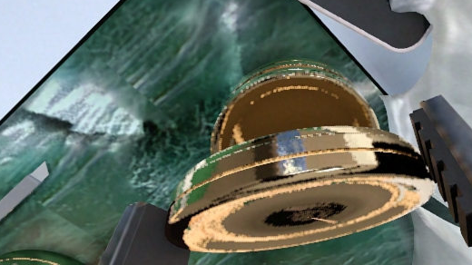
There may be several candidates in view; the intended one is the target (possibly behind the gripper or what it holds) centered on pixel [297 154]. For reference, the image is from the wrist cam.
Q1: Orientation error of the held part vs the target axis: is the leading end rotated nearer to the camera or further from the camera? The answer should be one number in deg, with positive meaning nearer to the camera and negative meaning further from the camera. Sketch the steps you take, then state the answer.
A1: If it were straight, the held part would be seen about 43° from end-on
It's seen about 73° from end-on
Its tail end leans 73 - 43 = 30° further from the camera, so its leading end points nearer to the camera
So: 30
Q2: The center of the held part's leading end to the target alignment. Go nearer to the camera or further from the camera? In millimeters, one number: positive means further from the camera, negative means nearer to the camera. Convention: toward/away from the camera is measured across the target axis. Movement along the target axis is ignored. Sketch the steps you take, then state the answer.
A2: Leading end at [301, 184], target at [297, 154]
Gap along the axis ≈ 24.9 mm
Pushed straight on, it lands at [297, 139]
Its miss has a component of 15.4 px nearer to the camera
Scale that way ≈ 2.03 px/mm
Offset = 15.4 / 2.03 = 7.6 mm
So: 7.6
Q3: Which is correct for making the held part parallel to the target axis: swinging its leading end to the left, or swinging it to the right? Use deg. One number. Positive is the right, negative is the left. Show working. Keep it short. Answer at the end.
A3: Leading end at [301, 184]
10 mm back along its center line: [306, 220]
If it were straight, that would be at [303, 212]
The difference has a component of 2.1 px to the right
At about 3.52 px/mm, that's 2.1 / 3.52 = 0.6 mm
Its tail end leans asin(0.6 / 10) = 3° that way, so its leading end points to the left
So: 3
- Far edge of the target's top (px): [303, 220]
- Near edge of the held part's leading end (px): [302, 127]
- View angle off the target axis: 37 degrees
